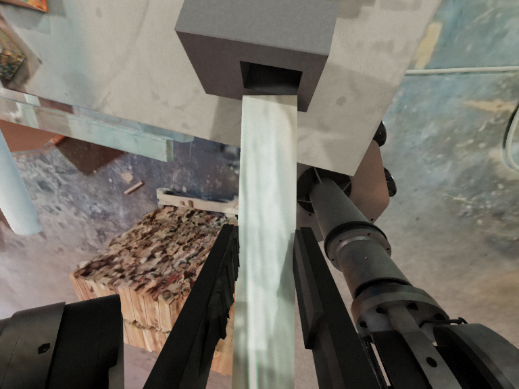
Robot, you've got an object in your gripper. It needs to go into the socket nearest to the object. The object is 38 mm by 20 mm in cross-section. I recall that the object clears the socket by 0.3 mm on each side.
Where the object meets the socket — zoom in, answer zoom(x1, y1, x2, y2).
zoom(90, 20, 410, 340)
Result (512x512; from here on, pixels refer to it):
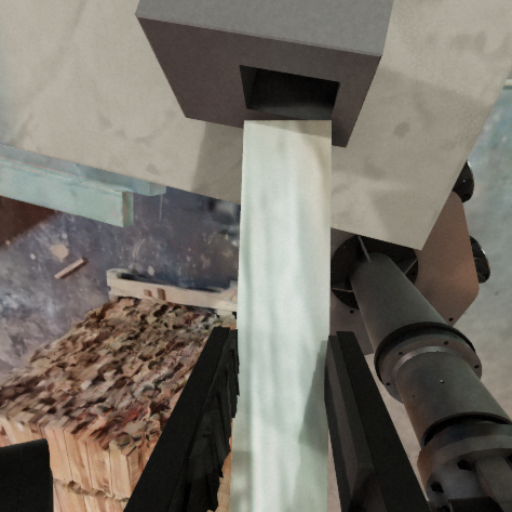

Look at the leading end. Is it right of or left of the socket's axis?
right

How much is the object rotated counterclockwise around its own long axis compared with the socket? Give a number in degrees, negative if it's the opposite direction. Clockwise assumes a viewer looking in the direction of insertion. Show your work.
Across its leading end, its midline runs from (247, 134) to (327, 134)
Matched to the socket, that would run from (247, 135) to (327, 134)
So it's rolled about 0°
Final answer: 0

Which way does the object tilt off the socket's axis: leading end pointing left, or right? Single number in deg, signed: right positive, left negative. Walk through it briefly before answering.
Leading end at (287, 134)
50 mm back along its center line: (284, 239)
If it were straight, that would be at (262, 235)
The difference has a component of 22.8 px right
At about 2.21 px/mm, that's 22.8 / 2.21 = 10.3 mm
Its rear end leans asin(10.3 / 50) = 12° that way, so its leading end points left
Final answer: -12

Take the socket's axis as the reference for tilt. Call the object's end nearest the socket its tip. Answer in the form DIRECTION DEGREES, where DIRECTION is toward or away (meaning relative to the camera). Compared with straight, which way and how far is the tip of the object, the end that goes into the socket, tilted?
toward 2

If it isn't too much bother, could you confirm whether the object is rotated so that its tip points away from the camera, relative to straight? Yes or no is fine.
No

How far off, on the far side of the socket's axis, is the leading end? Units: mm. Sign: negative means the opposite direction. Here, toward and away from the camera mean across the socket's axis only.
16.0
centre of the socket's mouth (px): (288, 96)
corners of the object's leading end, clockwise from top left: (243, 120), (331, 119), (324, 147), (249, 147)
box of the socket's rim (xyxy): [239, 64, 341, 124]
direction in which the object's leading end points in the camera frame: [0.03, -1.00, 0.07]
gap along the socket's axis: 4.5 mm
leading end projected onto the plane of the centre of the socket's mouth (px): (289, 126)
